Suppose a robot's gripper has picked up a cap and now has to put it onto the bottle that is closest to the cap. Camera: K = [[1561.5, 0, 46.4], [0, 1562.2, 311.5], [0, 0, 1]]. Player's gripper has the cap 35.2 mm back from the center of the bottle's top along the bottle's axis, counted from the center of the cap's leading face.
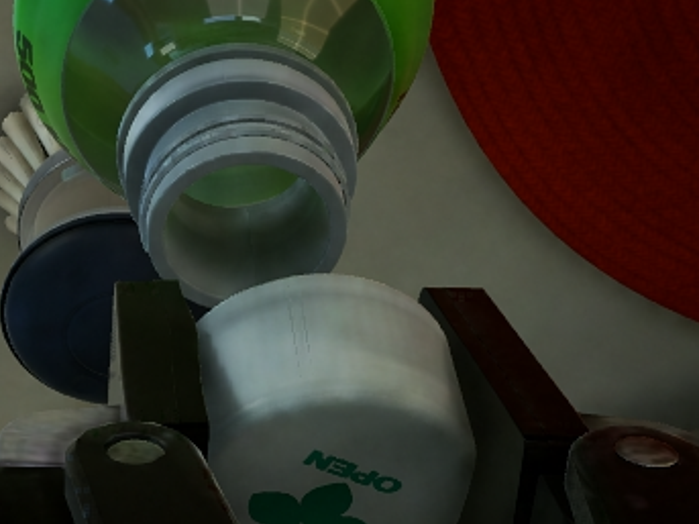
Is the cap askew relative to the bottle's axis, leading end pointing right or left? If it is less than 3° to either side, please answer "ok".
ok
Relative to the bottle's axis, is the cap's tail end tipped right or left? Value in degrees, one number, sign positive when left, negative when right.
-1
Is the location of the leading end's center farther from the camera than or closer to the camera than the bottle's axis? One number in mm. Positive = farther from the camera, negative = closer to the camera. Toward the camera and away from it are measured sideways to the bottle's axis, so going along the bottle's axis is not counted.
-7
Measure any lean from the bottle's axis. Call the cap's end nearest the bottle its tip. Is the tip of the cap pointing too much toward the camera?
Yes
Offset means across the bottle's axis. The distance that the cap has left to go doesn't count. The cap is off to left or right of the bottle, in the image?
Right
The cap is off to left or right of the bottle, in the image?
Right
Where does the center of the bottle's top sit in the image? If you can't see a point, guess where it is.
(246, 235)
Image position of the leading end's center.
(306, 373)
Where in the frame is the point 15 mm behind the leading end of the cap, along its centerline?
(325, 481)
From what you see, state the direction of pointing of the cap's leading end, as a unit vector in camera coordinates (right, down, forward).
[-0.01, -0.68, 0.73]
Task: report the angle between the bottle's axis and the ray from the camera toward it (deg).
36°
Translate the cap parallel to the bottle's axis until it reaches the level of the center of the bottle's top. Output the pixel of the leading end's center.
(278, 187)
